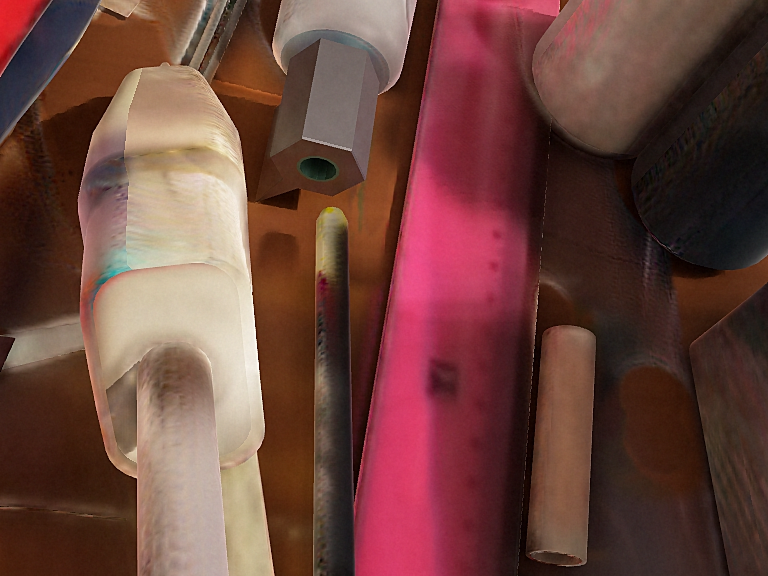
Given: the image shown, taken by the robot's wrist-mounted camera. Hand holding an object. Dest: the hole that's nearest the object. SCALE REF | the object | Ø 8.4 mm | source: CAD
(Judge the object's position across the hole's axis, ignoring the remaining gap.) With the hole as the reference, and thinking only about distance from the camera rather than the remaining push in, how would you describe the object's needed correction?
Closer to the camera

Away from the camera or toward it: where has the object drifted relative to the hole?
Away from it

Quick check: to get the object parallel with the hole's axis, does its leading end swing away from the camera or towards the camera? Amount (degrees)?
10° towards

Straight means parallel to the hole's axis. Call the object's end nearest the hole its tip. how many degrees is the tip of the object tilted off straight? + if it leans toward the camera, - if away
-10°
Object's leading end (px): [331, 214]
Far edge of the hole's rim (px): [316, 179]
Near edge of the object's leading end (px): [333, 205]
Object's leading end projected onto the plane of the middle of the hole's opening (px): [336, 189]

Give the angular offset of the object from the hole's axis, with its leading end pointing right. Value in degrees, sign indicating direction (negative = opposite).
-7

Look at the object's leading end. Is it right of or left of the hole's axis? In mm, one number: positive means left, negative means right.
-5

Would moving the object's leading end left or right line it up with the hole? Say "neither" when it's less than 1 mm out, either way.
Left
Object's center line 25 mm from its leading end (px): [332, 291]
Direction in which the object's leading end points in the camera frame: [-0.04, -0.80, 0.60]
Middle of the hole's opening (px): [318, 169]
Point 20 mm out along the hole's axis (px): [306, 235]
